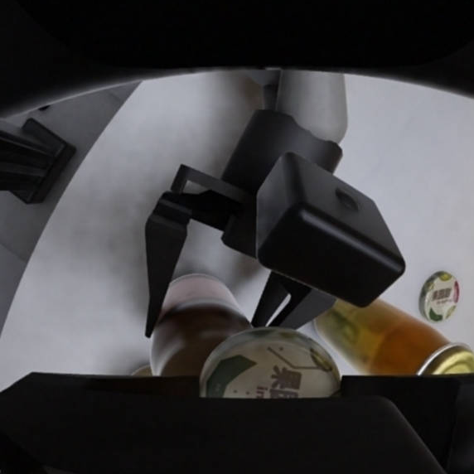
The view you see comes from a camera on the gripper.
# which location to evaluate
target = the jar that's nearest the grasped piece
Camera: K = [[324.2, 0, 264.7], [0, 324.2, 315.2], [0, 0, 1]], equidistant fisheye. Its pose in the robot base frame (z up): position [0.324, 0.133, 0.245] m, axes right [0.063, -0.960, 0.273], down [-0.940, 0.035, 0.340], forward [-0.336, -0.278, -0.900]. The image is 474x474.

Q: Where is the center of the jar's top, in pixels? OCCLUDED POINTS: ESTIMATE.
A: [215, 394]
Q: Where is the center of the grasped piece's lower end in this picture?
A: [270, 392]
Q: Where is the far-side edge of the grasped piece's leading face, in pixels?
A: [286, 445]
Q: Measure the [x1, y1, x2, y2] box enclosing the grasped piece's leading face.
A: [200, 325, 340, 447]
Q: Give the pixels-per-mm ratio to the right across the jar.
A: 2.1
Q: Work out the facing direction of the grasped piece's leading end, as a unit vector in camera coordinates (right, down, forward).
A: [0.01, -0.29, 0.96]
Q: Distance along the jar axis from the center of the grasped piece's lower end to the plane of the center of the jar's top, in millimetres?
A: 18 mm
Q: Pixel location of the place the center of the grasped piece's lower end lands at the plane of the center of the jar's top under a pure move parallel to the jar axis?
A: [258, 371]
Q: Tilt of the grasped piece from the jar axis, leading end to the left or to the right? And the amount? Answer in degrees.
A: Right, 15 degrees
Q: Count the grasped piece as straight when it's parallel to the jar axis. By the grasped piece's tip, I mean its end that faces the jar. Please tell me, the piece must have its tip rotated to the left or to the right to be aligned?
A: To the left.
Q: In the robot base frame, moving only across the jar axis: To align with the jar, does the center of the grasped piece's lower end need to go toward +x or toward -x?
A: -x
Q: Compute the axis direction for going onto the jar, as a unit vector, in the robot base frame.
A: [0.00, 0.00, -1.00]
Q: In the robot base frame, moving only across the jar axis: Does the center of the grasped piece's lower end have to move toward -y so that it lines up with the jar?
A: No
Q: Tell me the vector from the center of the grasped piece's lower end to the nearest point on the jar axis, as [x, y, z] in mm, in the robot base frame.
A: [-11.1, 20.2, 0.0]
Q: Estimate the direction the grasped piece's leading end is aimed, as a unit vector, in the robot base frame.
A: [-0.05, -0.29, -0.96]
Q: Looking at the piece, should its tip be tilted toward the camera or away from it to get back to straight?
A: toward
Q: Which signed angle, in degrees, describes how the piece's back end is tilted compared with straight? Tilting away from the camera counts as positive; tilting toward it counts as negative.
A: -9°
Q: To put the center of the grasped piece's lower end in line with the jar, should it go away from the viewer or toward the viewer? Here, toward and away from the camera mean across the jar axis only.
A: Away
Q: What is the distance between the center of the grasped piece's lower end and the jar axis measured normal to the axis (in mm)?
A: 23 mm
